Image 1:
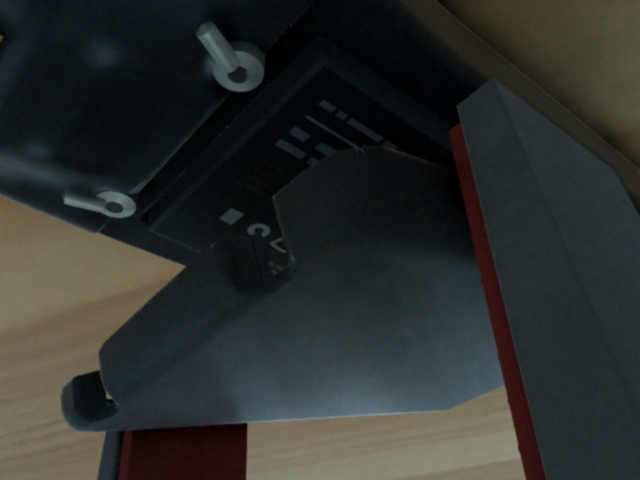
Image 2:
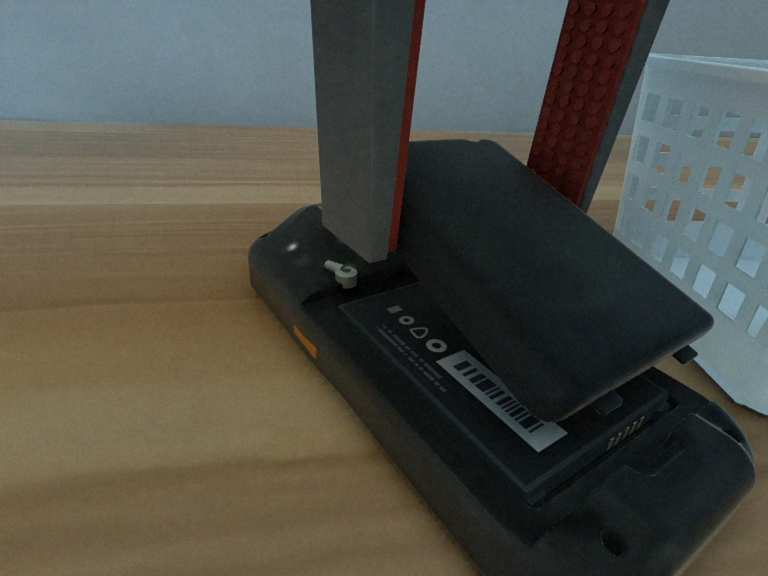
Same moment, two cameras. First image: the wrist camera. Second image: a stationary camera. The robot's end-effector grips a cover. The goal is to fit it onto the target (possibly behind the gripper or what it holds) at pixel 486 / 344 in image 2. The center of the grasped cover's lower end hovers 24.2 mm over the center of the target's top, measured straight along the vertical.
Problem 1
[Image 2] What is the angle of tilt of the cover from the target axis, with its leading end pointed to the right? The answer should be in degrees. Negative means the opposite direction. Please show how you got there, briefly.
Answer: Leading end at (511, 248)
10 mm back along its center line: (529, 217)
If it were straight, that would be at (520, 211)
The difference has a component of 10.7 px to the right
At about 4.16 px/mm, that's 10.7 / 4.16 = 2.6 mm
Its rear end leans asin(2.6 / 10) = 15° that way, so its leading end points to the left
So: -15

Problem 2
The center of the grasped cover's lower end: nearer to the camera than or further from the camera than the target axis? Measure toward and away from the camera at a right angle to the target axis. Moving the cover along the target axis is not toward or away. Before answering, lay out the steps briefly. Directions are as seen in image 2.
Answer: Image 2: leading end at (511, 248), target at (486, 344)
Image 1: leading end at (402, 320), target at (380, 240)
Let g be the gap along the axis, d the offset away from image 2's camera, and s the offset to the right in image 2
s ≈ 1.0 mm
In image 2 it looks 26.0 mm out along the axis: 0.81 g + 0.58 d = 26.0
In image 1 it looks 13.0 mm out along the axis: 0.8 g - 0.59 d + 0.09 s = 13.0
Solving: g = 24.2 mm, d = 11.0 mm
So: further

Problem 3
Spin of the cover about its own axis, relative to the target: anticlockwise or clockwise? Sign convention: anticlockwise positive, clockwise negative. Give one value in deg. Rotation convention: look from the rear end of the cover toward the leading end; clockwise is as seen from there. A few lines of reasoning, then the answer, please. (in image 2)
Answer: Across its leading end, its midline runs from (417, 156) to (653, 384)
Matched to the target, that would run from (417, 156) to (653, 384)
So it's rolled about 0°
So: 0

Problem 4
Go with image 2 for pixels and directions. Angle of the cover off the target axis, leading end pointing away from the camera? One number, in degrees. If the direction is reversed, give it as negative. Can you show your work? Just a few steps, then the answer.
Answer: If it were straight, the cover would be seen about 67° from end-on
It's seen about 59° from end-on
Its rear end leans 67 - 59 = 8° nearer to the camera, so its leading end points further from the camera
So: +8
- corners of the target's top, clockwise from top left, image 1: (141, 231), (321, 53), (608, 249), (413, 348)
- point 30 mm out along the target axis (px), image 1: (390, 384)
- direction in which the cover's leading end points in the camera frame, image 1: [-0.26, -0.86, 0.45]
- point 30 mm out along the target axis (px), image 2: (509, 243)
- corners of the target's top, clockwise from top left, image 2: (334, 304), (466, 266), (674, 392), (527, 496)
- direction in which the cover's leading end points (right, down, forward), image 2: [-0.25, 0.70, 0.67]
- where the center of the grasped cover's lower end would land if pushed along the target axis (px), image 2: (495, 323)
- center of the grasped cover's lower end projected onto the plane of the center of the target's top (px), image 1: (391, 204)

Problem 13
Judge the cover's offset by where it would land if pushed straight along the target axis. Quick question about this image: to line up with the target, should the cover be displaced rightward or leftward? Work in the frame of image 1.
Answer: It should be displaced leftward.

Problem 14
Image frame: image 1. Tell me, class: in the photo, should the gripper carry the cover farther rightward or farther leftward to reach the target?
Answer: It should carry it farther leftward.
